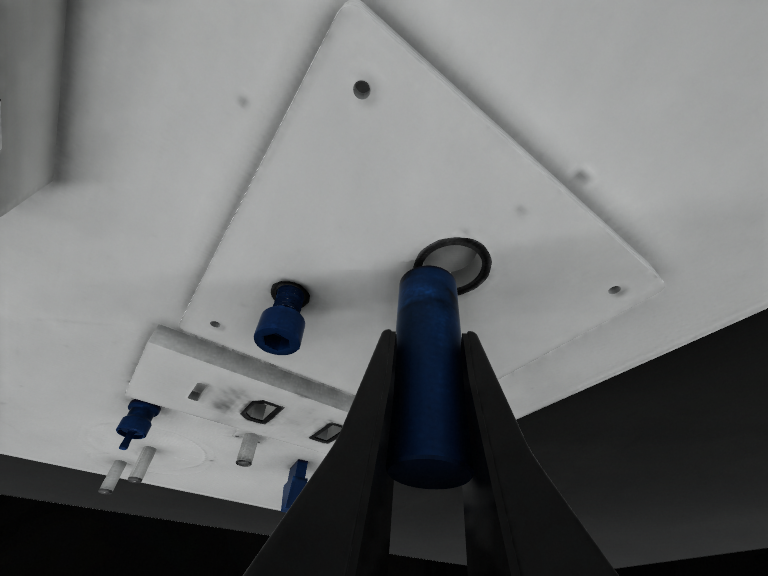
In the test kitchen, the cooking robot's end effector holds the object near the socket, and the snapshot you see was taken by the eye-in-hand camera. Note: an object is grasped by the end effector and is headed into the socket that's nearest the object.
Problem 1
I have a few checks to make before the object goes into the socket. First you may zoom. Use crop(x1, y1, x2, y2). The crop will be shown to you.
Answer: crop(240, 170, 630, 560)
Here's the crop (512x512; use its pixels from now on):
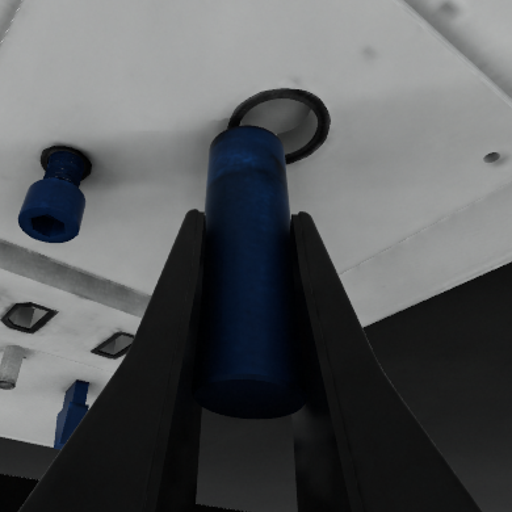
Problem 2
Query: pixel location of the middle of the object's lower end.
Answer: (246, 152)
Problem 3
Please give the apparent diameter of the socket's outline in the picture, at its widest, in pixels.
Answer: 80
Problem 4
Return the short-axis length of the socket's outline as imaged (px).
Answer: 58
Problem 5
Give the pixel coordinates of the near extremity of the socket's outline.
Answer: (274, 98)
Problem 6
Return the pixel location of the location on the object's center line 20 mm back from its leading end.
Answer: (246, 227)
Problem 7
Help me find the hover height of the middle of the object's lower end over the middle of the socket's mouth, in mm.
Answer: 4.5
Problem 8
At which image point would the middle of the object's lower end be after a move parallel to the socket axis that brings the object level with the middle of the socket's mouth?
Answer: (245, 138)
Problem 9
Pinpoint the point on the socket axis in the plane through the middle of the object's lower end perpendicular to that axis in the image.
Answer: (280, 144)
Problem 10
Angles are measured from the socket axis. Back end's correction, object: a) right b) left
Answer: a
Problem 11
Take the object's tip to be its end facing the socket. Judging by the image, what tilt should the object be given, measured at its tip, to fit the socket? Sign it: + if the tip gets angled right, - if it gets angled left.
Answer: -3°
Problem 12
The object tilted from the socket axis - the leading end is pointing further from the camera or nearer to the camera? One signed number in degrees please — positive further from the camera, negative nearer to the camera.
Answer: 1
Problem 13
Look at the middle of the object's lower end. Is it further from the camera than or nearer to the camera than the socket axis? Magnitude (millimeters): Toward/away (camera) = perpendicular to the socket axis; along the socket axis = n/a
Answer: 1.1 mm further
